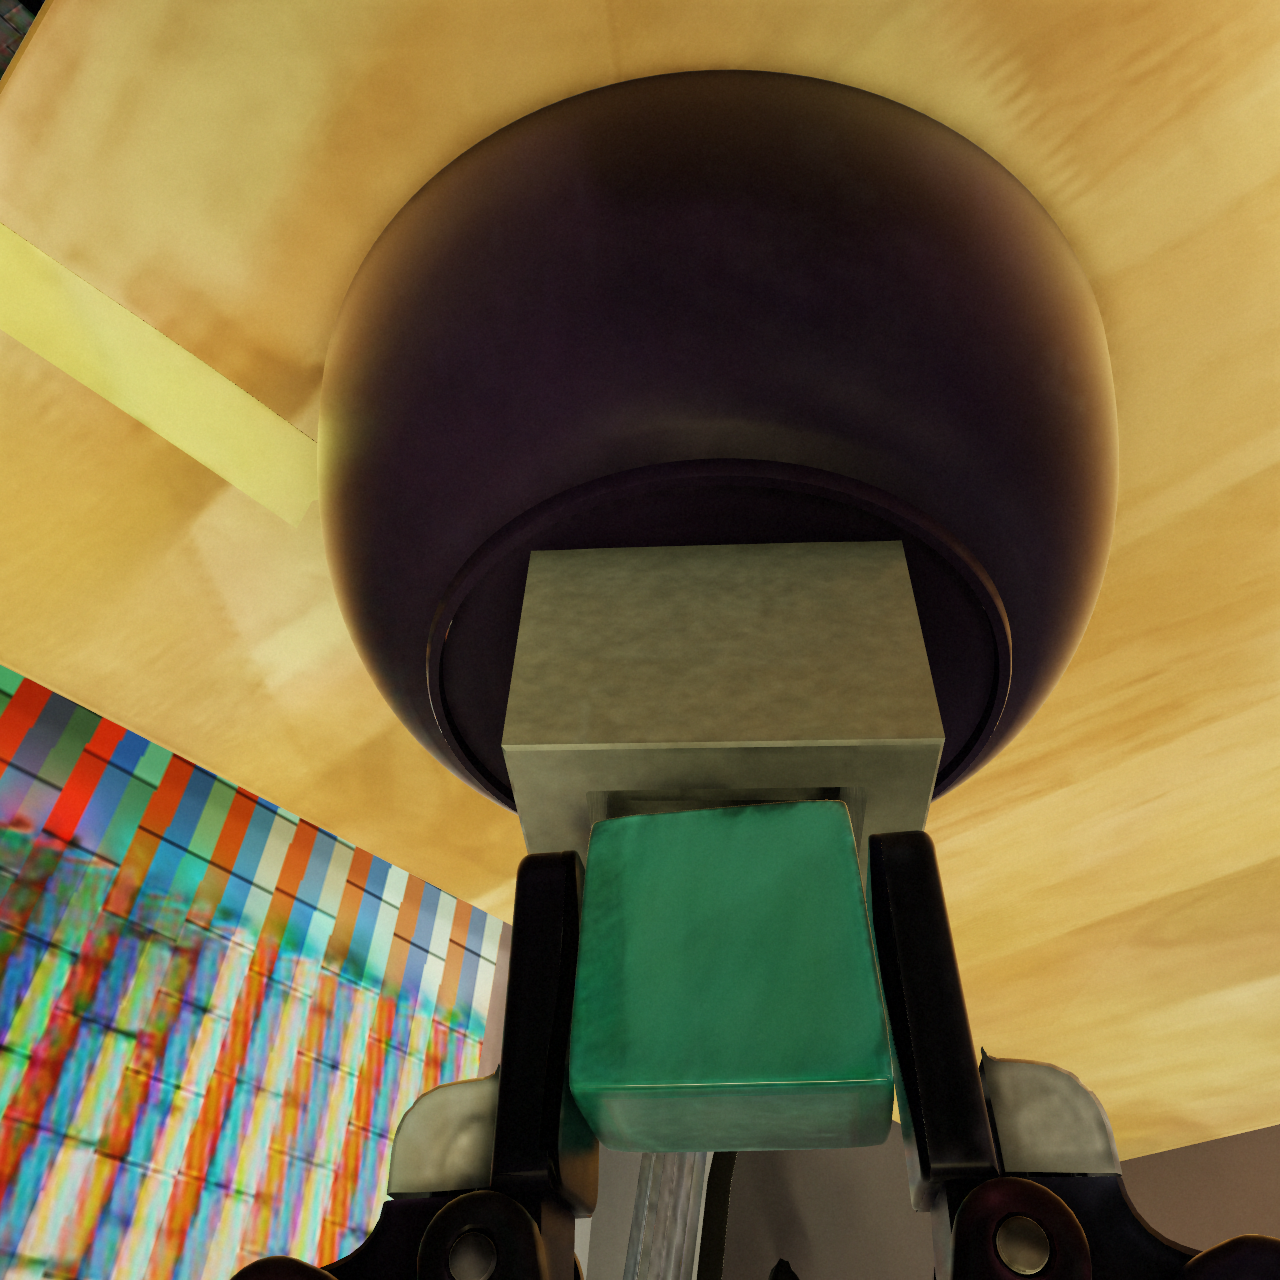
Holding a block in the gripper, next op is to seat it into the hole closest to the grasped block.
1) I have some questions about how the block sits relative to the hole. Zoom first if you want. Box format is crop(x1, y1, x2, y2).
crop(360, 590, 1050, 1280)
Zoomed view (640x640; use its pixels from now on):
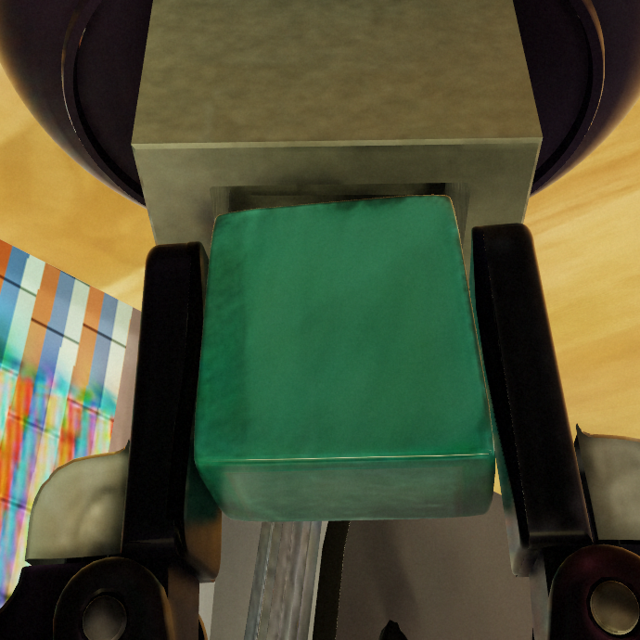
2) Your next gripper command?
Swing the block's back end 3° nearer to the camera, pivoting on its leading end. Twist it 6° clockwise, as seen from its back end. Move the block 14.7 mm further from the camera. Then guide it straight in.
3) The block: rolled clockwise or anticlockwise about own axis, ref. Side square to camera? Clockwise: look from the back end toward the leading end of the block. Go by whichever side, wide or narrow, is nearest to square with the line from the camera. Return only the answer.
anticlockwise
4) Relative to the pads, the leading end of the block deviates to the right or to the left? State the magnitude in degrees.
right, 1°
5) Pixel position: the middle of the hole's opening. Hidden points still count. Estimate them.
[339, 242]
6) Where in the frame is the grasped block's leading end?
[341, 244]
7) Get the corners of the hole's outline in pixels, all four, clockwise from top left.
[207, 185], [473, 182], [456, 291], [225, 293]
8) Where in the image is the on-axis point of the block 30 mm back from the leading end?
[348, 463]
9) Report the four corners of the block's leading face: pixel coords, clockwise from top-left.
[210, 205], [458, 188], [459, 279], [242, 291]
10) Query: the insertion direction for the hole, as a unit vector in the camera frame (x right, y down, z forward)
[0.03, -0.71, 0.70]
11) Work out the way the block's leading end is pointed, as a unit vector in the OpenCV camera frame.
[0.02, -0.76, 0.65]
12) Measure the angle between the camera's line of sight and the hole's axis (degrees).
57°
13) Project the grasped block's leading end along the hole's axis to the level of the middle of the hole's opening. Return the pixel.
[339, 187]
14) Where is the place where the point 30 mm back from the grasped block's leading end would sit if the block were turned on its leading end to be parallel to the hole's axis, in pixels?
[348, 457]
